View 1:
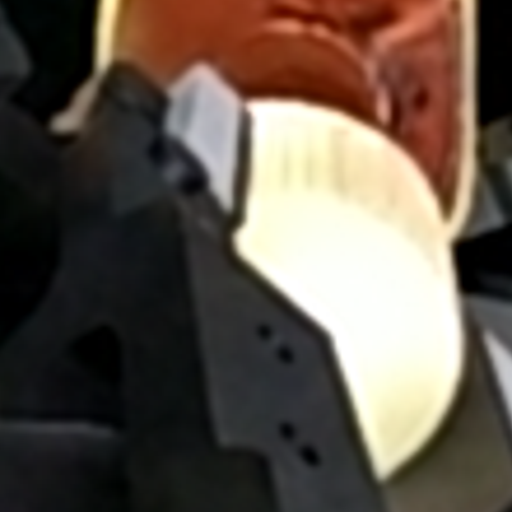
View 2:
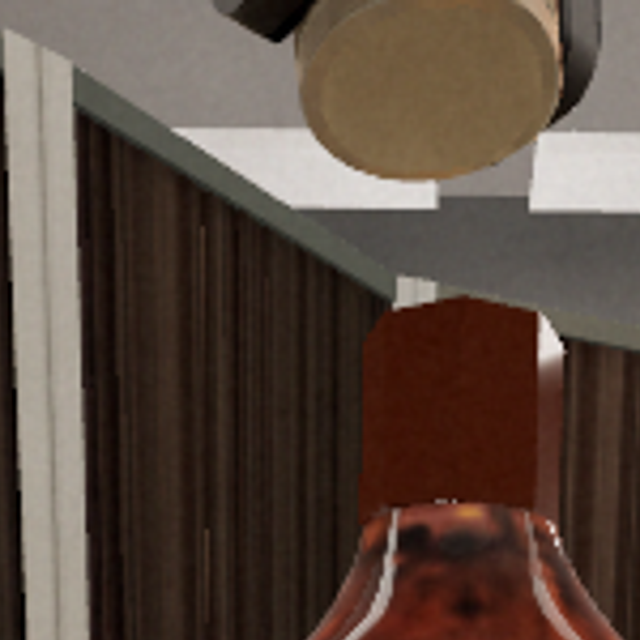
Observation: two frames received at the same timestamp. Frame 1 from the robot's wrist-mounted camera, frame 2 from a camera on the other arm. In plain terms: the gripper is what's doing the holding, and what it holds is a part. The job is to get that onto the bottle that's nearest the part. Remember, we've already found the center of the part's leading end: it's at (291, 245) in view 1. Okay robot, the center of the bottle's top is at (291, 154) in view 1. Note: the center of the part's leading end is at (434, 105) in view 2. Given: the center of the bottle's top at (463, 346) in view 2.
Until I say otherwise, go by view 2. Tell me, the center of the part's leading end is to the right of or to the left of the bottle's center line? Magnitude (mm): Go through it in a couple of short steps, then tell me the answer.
Leading end at (434, 105), bottle at (463, 346)
Gap along the axis ≈ 26.7 mm
Pushed straight on, it lands at (430, 347)
Its miss has a component of 32.8 px to the left
Scale that way ≈ 8.19 px/mm
Offset = 32.8 / 8.19 = 4.0 mm
Answer: 4.0 mm left

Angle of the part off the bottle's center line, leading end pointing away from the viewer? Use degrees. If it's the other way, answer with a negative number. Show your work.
Leading end at (434, 105)
10 mm back along its center line: (425, 13)
If it were straight, that would be at (435, 11)
The difference has a component of 1.9 px away from the viewer
At about 6.87 px/mm, that's 1.9 / 6.87 = 0.3 mm
Its tail end leans asin(0.3 / 10) = 2° that way, so its leading end points toward the viewer
Answer: -2

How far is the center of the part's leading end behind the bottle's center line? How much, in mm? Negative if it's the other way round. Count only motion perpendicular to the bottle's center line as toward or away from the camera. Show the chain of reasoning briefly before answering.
Leading end at (434, 105), bottle at (463, 346)
Gap along the axis ≈ 26.7 mm
Pushed straight on, it lands at (430, 347)
Its miss has a component of 1.7 px away from the viewer
Scale that way ≈ 3.77 px/mm
Offset = 1.7 / 3.77 = 0.5 mm
Answer: 0.5

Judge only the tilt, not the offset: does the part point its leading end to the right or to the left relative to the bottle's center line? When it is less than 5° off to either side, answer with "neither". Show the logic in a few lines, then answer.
Leading end at (434, 105)
10 mm back along its center line: (425, 13)
If it were straight, that would be at (435, 11)
The difference has a component of 10.1 px to the left
At about 8.52 px/mm, that's 10.1 / 8.52 = 1.2 mm
Its tail end leans asin(1.2 / 10) = 7° that way, so its leading end points to the right
Answer: right
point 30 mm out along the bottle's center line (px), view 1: (295, 213)
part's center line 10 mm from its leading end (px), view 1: (290, 283)
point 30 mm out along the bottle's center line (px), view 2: (468, 73)
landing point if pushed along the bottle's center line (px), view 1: (288, 188)
